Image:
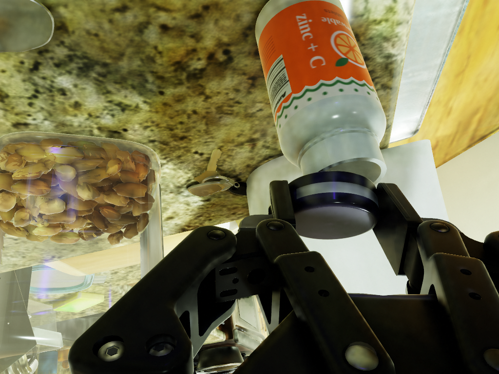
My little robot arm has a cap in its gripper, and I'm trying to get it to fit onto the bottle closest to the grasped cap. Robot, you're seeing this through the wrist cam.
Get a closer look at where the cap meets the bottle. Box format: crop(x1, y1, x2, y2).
crop(180, 100, 410, 330)
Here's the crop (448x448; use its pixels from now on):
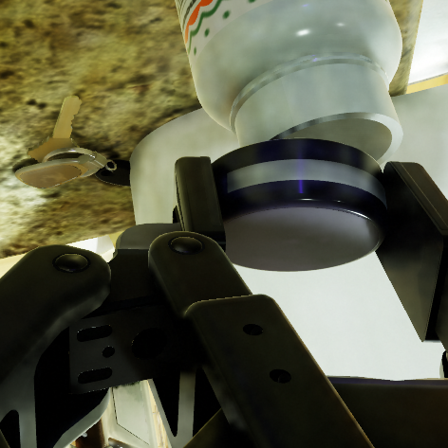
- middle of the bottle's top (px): (323, 155)
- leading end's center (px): (289, 181)
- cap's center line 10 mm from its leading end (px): (292, 222)
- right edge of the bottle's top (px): (403, 133)
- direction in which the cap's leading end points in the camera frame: [0.04, -0.88, 0.46]
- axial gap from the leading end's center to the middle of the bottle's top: 5.3 mm
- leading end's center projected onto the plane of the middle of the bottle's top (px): (284, 161)
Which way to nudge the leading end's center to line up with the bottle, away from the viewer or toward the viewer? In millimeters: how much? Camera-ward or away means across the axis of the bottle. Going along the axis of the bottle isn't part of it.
away, 2.9 mm
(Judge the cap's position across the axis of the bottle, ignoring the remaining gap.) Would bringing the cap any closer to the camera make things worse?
Yes
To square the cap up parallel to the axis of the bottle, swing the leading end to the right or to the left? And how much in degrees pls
left, 10.5°
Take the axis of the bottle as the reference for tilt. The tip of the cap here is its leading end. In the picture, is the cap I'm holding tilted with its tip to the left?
No
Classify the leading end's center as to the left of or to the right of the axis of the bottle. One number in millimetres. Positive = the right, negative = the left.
-8.8
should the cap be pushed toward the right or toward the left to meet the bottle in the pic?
toward the right
